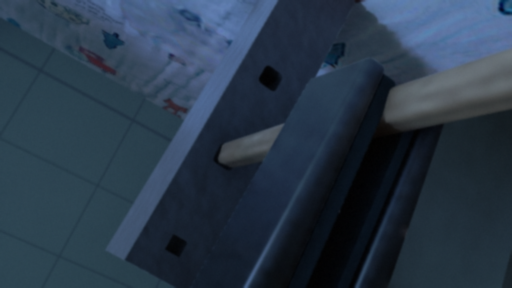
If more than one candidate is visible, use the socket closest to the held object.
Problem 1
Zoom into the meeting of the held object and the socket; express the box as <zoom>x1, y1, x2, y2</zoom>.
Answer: <zoom>180, 110, 280, 210</zoom>
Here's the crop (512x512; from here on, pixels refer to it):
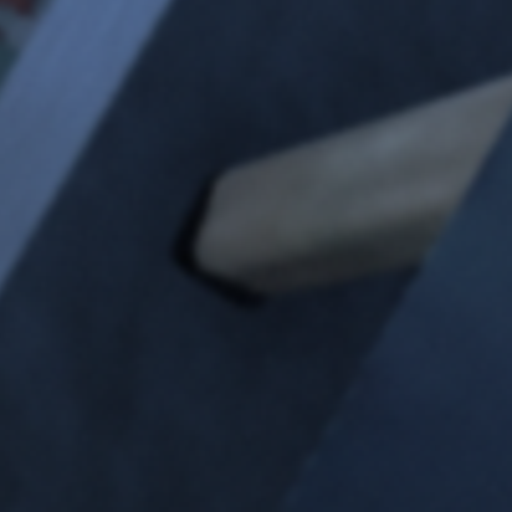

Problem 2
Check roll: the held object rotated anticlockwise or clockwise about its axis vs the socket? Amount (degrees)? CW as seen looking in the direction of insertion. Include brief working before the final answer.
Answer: Across its leading end, its midline runs from (227, 282) to (256, 190)
Matched to the socket, that would run from (218, 278) to (265, 195)
So it's rolled about 12° anticlockwise
So: 12° anticlockwise

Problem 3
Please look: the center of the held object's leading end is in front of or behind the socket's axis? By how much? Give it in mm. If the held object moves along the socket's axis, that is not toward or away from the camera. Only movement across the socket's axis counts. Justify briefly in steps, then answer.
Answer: Leading end at (241, 236), socket at (237, 240)
Gap along the axis ≈ 10.4 mm
Pushed straight in, it lands at (189, 253)
Its miss has a component of 49.6 px toward the viewer
Scale that way ≈ 13.81 px/mm
Offset = 49.6 / 13.81 = 3.6 mm
So: 3.6 mm in front

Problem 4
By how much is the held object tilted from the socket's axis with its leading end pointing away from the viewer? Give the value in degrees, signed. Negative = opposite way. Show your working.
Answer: Leading end at (241, 236)
30 mm back along its center line: (440, 182)
If it were straight, that would be at (430, 175)
The difference has a component of 7.6 px away from the viewer
At about 16.86 px/mm, that's 7.6 / 16.86 = 0.5 mm
Its back end leans asin(0.5 / 30) = 1° that way, so its leading end points toward the viewer
So: -1
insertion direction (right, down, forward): [-0.39, 0.13, 0.91]
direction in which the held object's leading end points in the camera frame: [-0.41, 0.12, 0.91]
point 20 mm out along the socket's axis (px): (347, 205)
